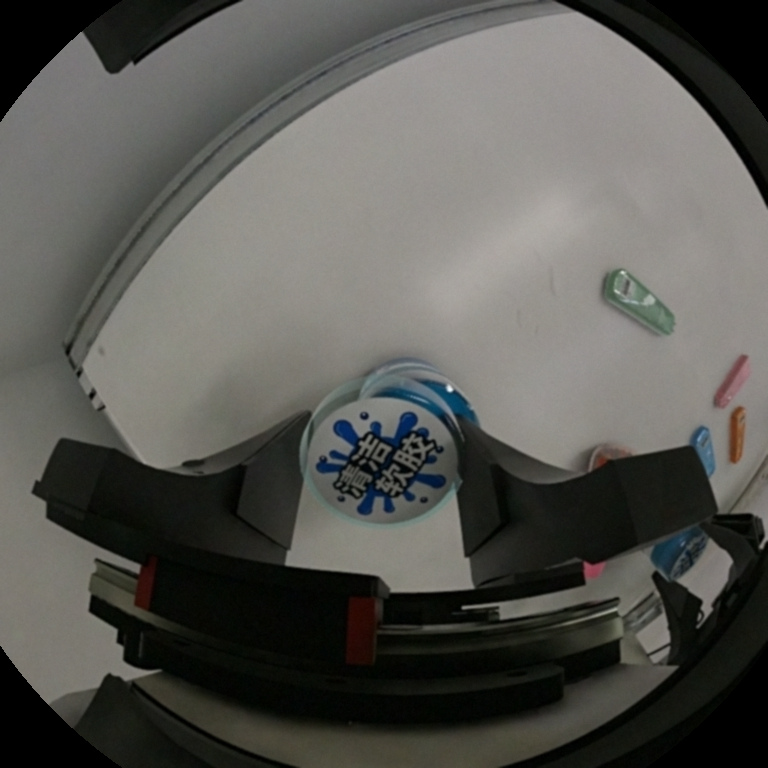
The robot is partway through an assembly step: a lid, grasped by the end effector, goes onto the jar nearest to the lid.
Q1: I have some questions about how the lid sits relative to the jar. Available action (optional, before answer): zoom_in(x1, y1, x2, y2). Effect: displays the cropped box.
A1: zoom_in(200, 270, 530, 600)
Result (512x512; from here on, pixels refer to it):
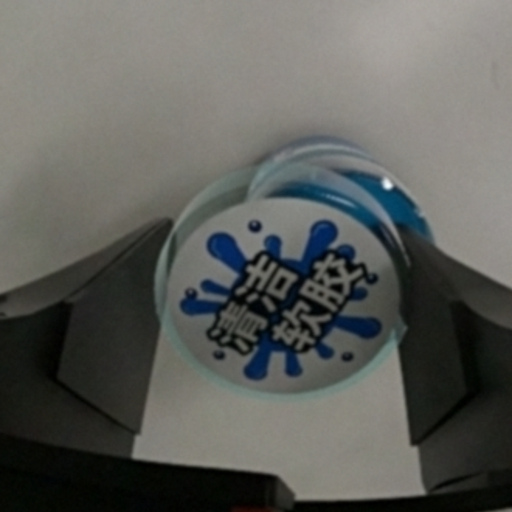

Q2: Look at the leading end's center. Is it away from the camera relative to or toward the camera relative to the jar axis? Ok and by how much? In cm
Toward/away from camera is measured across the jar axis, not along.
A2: 0.7 cm toward

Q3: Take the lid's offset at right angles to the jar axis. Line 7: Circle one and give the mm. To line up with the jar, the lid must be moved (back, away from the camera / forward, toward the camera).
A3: Back, away from the camera, 7 mm

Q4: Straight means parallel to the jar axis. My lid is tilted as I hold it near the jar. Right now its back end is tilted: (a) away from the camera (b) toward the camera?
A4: a

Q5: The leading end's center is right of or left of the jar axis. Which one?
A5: Left

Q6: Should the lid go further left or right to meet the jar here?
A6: right
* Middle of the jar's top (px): (337, 273)
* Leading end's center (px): (284, 277)
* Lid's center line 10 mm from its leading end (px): (283, 296)
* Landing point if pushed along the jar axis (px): (284, 260)
